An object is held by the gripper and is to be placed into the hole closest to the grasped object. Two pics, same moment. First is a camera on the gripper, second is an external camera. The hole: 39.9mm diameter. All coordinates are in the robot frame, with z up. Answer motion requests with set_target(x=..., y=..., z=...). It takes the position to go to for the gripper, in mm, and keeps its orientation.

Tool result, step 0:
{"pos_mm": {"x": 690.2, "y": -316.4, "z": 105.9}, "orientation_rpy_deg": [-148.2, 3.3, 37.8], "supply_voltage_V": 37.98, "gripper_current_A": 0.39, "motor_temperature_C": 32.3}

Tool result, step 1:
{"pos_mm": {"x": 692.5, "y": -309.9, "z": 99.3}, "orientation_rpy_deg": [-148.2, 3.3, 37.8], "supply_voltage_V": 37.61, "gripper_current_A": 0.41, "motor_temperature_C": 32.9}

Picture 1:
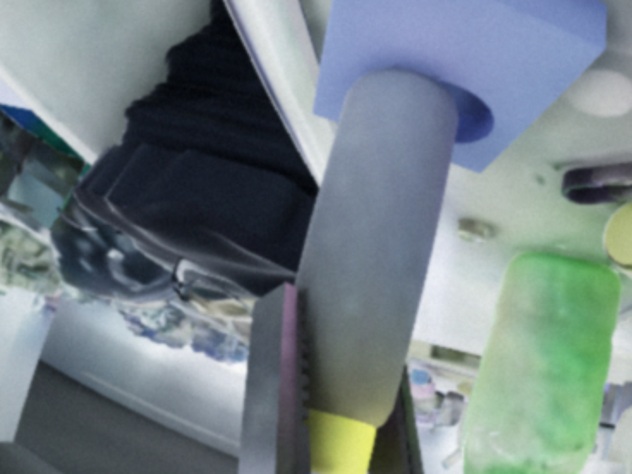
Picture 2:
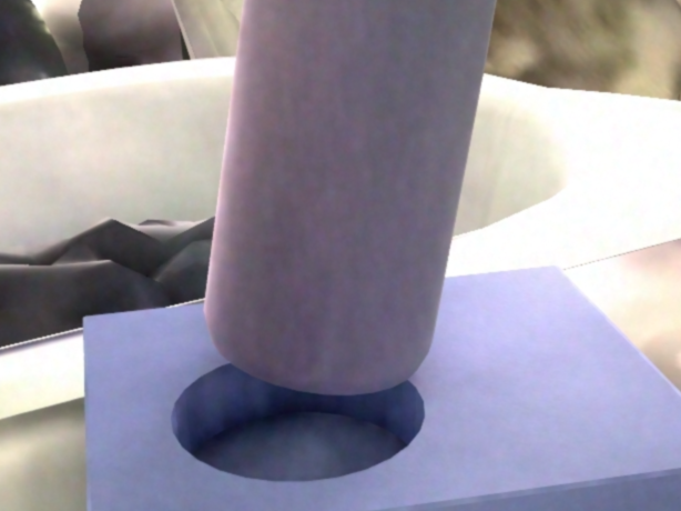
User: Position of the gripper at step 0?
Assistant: {"x": 690.2, "y": -316.4, "z": 105.9}
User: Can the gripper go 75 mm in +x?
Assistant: set_target(x=767.5, y=-309.9, z=99.3)
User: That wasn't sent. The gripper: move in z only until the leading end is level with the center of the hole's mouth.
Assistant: set_target(x=692.5, y=-309.9, z=94.4)
